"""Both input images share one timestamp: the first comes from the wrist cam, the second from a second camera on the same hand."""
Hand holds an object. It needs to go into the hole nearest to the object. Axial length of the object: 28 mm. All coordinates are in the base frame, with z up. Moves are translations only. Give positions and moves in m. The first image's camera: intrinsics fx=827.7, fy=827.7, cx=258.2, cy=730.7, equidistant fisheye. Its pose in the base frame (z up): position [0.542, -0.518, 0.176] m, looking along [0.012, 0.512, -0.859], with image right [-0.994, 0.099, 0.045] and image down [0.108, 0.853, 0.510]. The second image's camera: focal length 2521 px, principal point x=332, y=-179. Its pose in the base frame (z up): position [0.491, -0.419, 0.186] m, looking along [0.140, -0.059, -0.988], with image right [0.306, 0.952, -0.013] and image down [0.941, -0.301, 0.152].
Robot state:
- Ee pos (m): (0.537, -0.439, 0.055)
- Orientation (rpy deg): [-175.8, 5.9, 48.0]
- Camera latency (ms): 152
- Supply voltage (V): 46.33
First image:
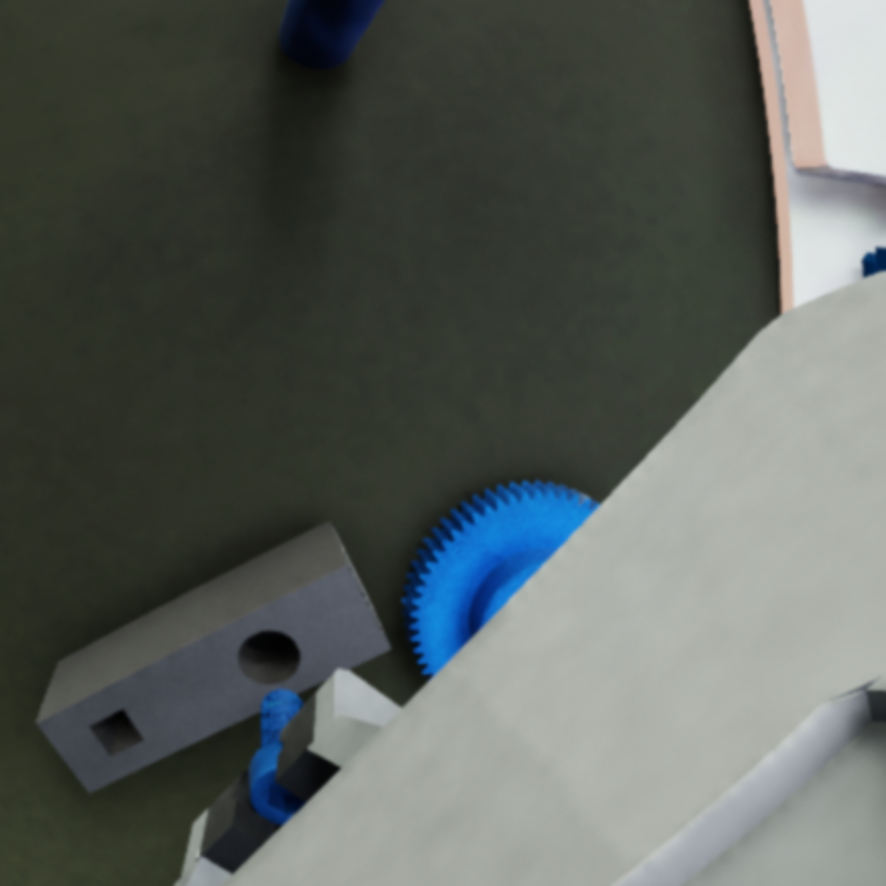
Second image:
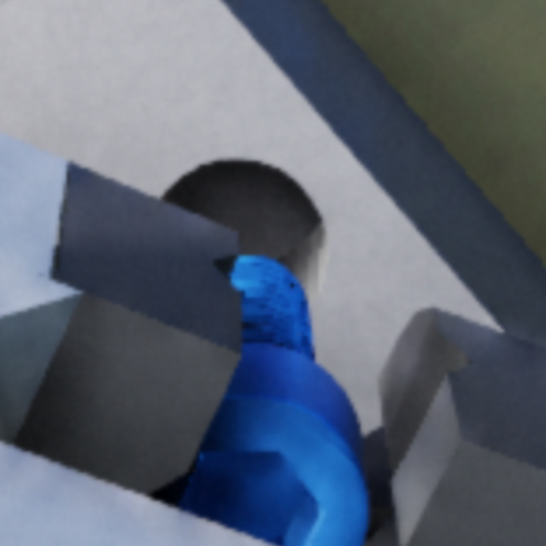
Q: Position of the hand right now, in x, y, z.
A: (0.537, -0.439, 0.055)
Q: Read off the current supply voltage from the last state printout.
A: 46.33 V
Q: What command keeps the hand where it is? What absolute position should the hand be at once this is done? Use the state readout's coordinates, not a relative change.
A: (0.537, -0.439, 0.055)
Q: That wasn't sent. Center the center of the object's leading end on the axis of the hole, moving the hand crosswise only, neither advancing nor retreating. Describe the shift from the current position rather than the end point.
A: (0.001, -0.002, 0.000)
